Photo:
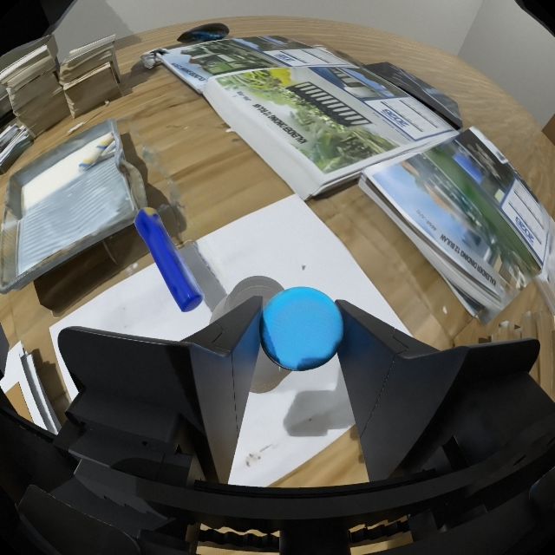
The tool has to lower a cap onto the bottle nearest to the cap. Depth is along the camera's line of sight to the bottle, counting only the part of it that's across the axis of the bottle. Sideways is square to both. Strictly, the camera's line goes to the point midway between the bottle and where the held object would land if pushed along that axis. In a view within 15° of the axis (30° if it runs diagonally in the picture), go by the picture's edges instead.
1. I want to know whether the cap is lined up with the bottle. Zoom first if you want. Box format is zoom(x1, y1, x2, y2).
zoom(170, 220, 380, 430)
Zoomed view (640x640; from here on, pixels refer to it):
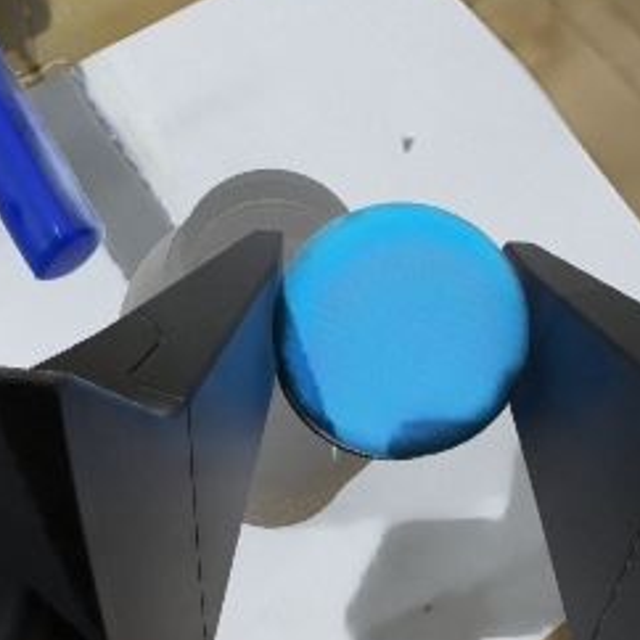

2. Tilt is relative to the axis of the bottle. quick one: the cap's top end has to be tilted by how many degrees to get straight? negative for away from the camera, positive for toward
-6°

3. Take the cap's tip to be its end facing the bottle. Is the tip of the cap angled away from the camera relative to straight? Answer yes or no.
yes

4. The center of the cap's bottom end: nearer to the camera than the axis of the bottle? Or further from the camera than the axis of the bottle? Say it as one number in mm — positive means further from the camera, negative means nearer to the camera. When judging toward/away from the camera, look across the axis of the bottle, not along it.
-7

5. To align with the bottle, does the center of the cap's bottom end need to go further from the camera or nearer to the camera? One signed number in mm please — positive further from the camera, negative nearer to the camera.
7
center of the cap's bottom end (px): (389, 343)
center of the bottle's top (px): (271, 250)
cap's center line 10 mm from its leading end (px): (400, 332)
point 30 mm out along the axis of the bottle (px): (283, 159)
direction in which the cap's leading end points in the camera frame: [-0.05, 0.34, 0.94]
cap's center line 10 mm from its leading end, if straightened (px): (404, 326)
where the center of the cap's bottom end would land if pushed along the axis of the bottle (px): (385, 348)
